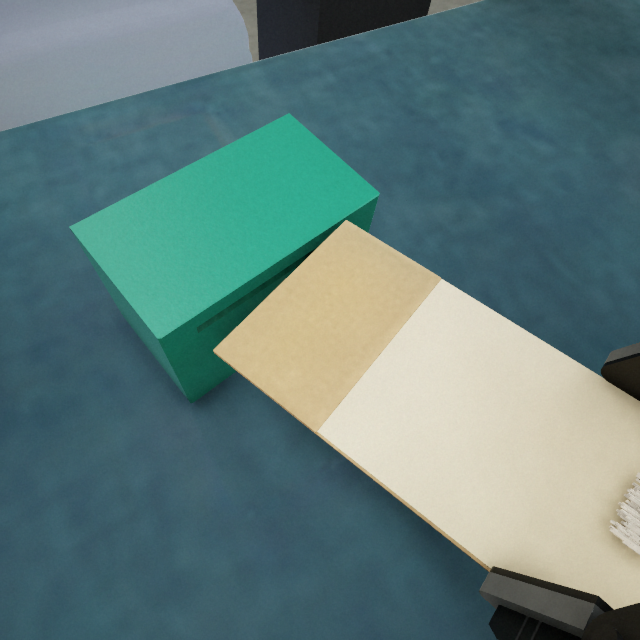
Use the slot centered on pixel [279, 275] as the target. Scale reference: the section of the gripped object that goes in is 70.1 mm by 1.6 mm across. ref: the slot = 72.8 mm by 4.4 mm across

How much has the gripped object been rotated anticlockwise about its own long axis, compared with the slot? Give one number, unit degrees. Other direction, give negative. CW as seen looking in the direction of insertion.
1.3
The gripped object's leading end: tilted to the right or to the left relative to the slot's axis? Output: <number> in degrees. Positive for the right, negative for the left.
-10.0
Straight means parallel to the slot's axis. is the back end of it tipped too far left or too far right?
right
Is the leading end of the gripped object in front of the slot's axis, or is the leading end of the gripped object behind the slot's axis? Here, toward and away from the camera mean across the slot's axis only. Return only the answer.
In front
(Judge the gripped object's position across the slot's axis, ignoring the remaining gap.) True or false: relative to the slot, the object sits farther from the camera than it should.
False
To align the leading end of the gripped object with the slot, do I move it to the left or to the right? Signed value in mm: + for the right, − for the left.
0
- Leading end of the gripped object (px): (284, 279)
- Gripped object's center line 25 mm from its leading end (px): (341, 320)
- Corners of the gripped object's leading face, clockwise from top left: (210, 348), (346, 219), (345, 222), (211, 350)
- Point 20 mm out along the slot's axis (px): (314, 312)
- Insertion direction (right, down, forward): [-0.66, -0.69, 0.30]
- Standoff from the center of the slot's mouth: 8 mm
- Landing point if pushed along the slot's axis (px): (269, 265)
